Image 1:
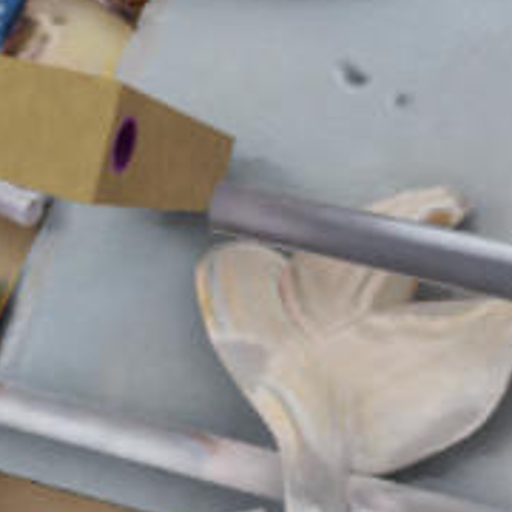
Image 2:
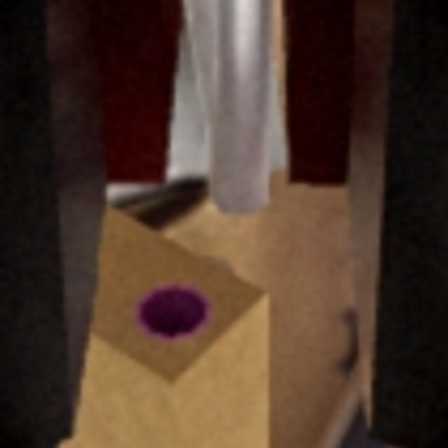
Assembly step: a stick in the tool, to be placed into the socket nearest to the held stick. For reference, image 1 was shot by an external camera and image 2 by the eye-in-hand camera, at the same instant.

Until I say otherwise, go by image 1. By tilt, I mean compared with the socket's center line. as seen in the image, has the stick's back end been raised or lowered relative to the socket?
it's been raised.

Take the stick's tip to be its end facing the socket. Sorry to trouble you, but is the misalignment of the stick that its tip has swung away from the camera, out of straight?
Yes

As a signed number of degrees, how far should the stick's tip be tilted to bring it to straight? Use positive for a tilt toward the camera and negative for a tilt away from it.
+2.7°

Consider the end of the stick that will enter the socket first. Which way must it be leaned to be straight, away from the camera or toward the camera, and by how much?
Toward the camera, 2.7°

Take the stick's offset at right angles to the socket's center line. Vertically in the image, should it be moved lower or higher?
Higher

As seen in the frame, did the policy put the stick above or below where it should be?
Below

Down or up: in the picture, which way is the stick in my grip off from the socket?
down

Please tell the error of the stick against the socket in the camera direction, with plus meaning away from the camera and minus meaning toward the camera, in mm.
-6.4 mm
